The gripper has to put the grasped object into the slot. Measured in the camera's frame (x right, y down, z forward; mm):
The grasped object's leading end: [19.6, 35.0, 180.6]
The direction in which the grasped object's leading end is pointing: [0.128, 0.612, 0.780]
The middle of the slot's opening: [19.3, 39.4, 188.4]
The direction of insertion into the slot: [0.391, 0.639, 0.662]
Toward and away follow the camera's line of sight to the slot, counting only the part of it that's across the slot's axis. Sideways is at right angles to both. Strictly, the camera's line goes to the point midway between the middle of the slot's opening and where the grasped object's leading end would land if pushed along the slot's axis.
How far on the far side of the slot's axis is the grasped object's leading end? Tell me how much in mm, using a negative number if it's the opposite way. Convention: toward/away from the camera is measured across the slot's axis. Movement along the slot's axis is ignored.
-3.5
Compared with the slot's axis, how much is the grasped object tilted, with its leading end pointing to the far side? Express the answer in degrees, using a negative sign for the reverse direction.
12
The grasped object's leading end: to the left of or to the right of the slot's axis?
right
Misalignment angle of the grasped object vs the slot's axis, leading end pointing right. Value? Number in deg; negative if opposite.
-12
